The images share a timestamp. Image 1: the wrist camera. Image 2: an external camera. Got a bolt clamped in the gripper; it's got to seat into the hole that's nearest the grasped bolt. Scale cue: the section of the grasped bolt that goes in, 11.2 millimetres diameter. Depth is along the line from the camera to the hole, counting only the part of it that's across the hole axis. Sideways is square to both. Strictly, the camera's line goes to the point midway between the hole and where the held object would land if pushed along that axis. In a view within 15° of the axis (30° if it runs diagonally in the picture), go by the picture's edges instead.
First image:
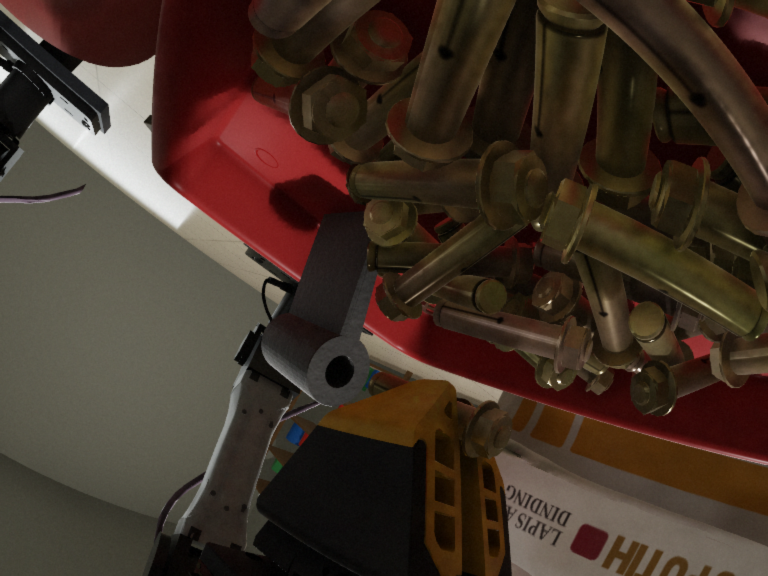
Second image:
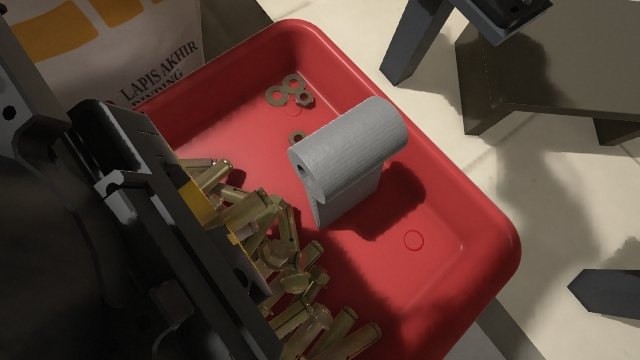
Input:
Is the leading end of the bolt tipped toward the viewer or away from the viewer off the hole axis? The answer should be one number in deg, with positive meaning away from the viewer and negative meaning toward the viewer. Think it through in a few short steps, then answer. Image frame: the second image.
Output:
If it were straight, the bolt would be seen about 87° from end-on
It's seen about 88° from end-on
Its rear end leans 88 - 87 = 1° away from the viewer, so its leading end points toward the viewer
Answer: -1
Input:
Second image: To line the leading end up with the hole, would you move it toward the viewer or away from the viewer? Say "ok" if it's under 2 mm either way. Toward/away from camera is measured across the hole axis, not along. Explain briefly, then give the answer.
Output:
The second image: leading end at (267, 194), hole at (305, 177)
The first image: leading end at (378, 384), hole at (340, 371)
Let g be the gap along the axis, d the offset away from the second image's camera, and s the offset downward in the second image
s ≈ -3.2 mm
In the second image it looks 20.8 mm out along the axis: 0.98 g + 0.2 d = 20.8
In the first image it looks -3.1 mm across the axis (down is positive): -0.97 d - 0.22 s = -3.1
Solving: g = 20.4 mm, d = 3.9 mm
Answer: toward
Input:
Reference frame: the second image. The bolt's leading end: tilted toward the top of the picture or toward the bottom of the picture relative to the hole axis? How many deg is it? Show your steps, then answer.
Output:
Leading end at (267, 194)
20 mm back along its center line: (232, 218)
If it were straight, that would be at (232, 218)
The difference has a component of 1.0 px toward the bottom of the picture
At about 2.08 px/mm, that's 1.0 / 2.08 = 0.5 mm
Its rear end leans asin(0.5 / 20) = 1° that way, so its leading end points toward the top of the picture
Answer: up, 1°
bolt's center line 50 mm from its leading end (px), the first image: (478, 427)
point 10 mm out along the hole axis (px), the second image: (289, 188)
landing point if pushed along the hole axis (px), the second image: (301, 172)
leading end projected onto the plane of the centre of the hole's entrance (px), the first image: (349, 369)
